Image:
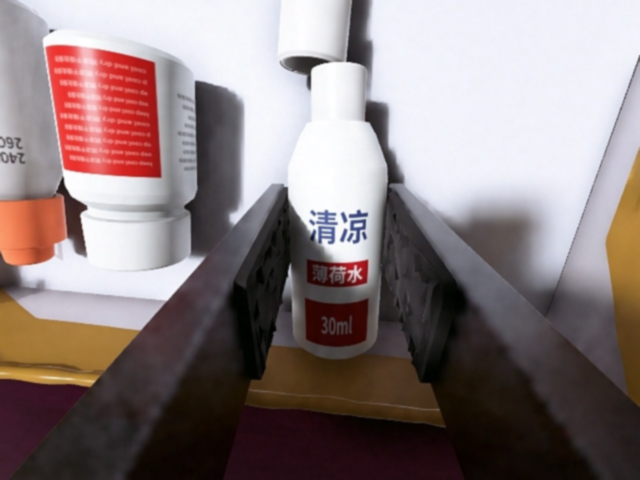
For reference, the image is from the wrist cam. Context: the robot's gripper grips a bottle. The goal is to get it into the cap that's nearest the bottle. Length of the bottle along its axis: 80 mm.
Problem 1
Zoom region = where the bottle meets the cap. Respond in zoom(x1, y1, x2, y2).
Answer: zoom(140, 0, 430, 290)
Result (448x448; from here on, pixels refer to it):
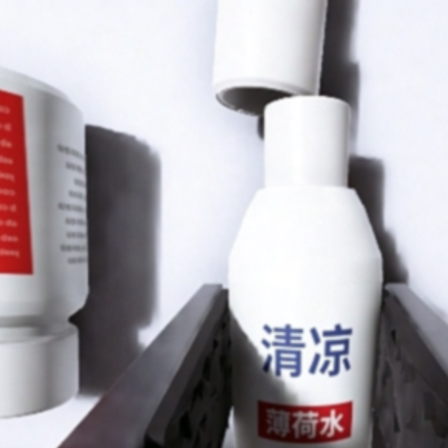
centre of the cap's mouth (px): (264, 103)
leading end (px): (307, 108)
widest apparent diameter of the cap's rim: 83 px
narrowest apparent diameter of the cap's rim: 25 px
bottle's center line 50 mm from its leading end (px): (302, 389)
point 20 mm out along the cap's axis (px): (255, 222)
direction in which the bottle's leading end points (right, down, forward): [0.00, -0.96, -0.29]
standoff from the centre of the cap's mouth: 1 mm
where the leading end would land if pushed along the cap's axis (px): (308, 99)
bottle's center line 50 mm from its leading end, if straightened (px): (277, 389)
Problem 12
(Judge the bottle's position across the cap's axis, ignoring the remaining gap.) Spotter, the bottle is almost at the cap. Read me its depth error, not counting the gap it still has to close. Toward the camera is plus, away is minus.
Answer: +5 mm
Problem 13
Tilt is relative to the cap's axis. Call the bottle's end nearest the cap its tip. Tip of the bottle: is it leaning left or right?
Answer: Left.
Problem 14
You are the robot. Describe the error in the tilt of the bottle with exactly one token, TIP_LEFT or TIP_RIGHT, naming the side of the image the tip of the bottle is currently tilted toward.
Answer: TIP_LEFT
